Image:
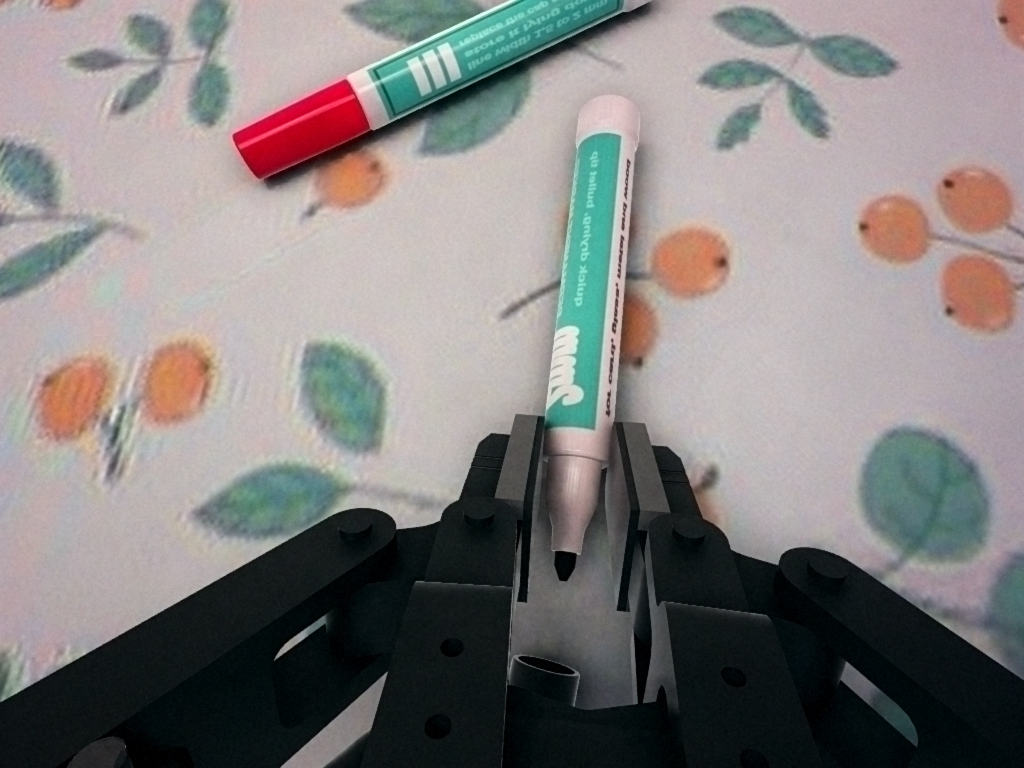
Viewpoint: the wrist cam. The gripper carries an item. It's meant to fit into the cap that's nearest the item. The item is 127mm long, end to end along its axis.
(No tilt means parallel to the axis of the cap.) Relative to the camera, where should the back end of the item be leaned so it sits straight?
Toward the camera
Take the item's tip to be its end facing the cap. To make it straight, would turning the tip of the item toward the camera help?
No
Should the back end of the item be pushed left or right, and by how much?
Right, 6°
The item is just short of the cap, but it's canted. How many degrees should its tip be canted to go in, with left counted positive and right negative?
+6°
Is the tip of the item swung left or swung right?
It's swung right.
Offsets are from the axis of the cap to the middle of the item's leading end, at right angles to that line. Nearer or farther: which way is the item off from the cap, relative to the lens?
Nearer
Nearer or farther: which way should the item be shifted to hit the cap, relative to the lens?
Farther
